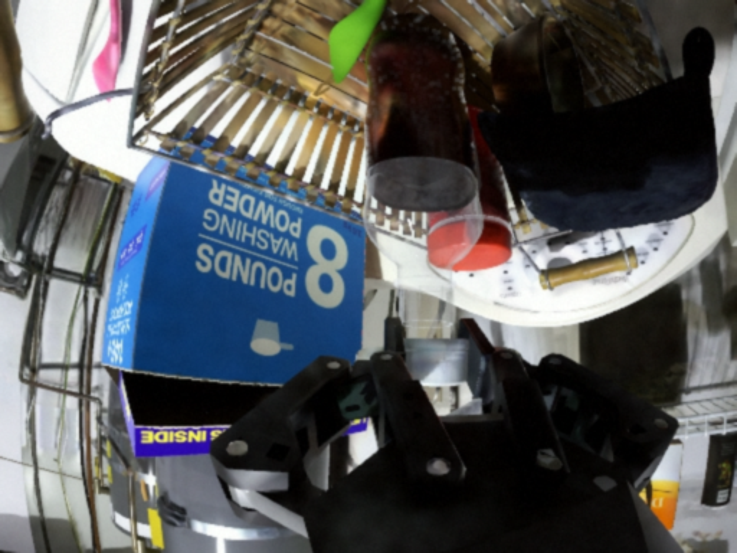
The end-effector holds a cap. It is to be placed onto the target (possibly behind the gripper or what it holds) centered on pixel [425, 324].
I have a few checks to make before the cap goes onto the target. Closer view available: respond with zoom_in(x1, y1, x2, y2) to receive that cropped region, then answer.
zoom_in(360, 260, 510, 410)
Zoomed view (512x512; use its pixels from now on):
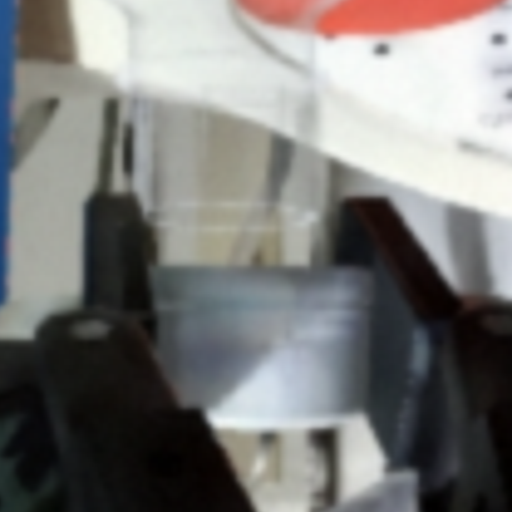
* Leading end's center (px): (253, 268)
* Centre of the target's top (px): (224, 217)
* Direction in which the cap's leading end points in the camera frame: [0.04, -0.98, 0.20]
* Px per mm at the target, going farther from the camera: 1.0
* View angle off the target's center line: 82°
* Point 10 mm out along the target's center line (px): (222, 290)
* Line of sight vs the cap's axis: 88°
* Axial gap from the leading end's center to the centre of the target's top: 7.8 mm
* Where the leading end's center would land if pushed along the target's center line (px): (254, 209)
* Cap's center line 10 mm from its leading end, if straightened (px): (251, 345)
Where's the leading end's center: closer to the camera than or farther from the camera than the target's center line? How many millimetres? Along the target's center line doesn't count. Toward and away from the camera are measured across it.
Can't tell exactly from this view: somewhere between 24.0 mm closer and 4.0 mm closer. A closer look or another angle would help.
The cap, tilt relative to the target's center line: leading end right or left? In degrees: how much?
0°
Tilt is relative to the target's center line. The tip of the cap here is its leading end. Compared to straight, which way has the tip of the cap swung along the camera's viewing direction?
Toward the camera
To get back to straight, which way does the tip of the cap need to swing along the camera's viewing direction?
Away from the camera
